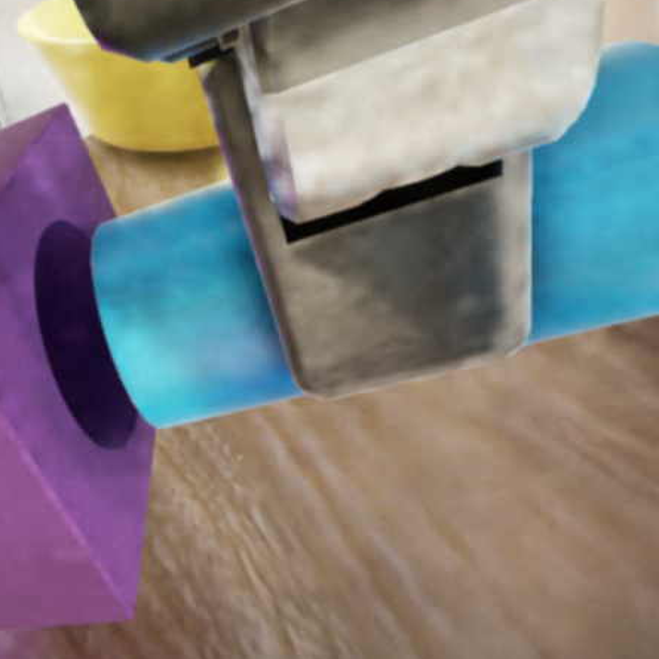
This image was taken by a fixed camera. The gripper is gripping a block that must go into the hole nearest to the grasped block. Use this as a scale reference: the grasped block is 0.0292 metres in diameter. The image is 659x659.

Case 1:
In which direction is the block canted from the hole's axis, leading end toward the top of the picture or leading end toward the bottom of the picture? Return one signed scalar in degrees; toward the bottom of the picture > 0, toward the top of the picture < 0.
1

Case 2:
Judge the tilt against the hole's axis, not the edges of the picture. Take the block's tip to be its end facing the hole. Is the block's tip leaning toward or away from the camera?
It's leaning toward the camera.

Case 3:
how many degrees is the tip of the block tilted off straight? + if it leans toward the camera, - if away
+4°

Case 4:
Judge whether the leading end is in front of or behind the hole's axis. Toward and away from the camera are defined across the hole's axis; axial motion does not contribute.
Behind

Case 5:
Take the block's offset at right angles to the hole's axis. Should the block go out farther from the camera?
No

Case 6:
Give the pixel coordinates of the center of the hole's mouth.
(94,332)

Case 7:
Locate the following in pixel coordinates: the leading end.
(132,325)

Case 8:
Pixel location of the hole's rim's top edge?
(64,220)

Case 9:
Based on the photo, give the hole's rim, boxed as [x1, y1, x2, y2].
[34, 220, 138, 450]

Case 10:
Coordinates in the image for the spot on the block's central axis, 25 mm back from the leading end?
(317,271)

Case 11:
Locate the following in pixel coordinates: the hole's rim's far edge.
(128,323)
